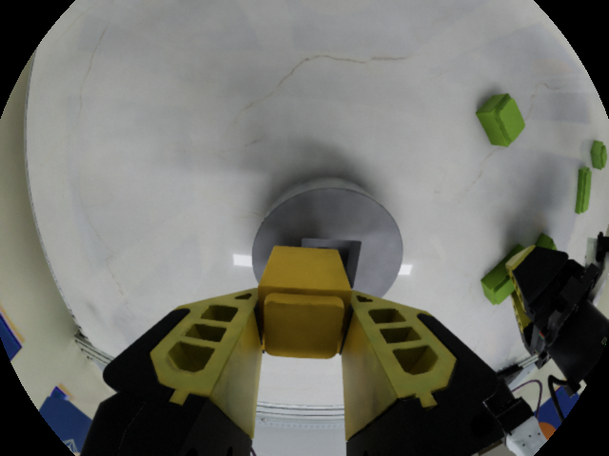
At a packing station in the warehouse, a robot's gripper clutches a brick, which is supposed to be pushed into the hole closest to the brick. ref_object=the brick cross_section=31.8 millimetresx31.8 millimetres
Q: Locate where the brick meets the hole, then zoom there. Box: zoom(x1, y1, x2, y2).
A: zoom(190, 200, 370, 380)
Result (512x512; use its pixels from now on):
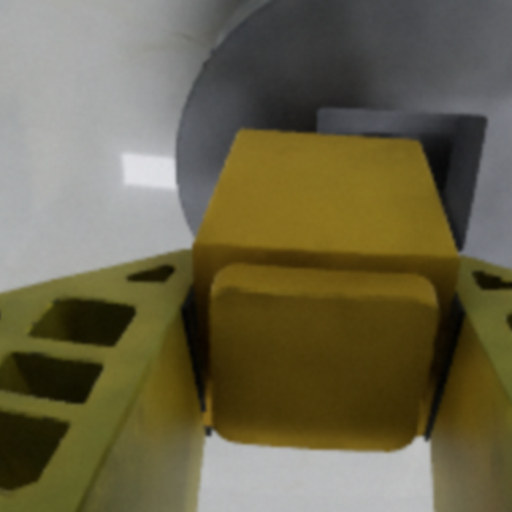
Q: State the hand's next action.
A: Swing the brick's rear end 6° away from the camera, pivoting on its leading end. Shift the brick 14.1 mm right and 4.1 mm away from the camera. Then push it straight in.
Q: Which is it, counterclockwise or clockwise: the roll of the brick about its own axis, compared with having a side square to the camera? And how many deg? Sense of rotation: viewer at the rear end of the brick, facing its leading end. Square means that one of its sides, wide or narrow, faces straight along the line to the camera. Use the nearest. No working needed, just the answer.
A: Clockwise, 2°
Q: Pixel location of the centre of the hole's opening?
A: (396, 185)
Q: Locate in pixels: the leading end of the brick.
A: (323, 216)
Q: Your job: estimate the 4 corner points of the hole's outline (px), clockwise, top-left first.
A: (318, 107), (488, 115), (462, 252), (310, 247)
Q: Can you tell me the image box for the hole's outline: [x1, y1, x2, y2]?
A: [310, 107, 488, 252]
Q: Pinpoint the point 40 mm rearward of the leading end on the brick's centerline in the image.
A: (319, 363)
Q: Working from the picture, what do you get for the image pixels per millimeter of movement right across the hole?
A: 4.9
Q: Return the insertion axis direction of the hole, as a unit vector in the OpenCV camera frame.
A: [0.01, -0.37, 0.93]
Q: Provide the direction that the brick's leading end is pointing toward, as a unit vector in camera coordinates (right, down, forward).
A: [0.01, -0.27, 0.96]
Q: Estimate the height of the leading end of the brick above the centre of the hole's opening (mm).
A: 15.3 mm
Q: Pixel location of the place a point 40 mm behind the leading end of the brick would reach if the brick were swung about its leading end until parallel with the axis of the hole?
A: (319, 385)
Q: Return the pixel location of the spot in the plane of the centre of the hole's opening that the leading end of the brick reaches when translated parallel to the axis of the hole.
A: (325, 173)
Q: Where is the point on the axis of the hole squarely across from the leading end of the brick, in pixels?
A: (403, 228)
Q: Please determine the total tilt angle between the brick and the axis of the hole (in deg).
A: 6°
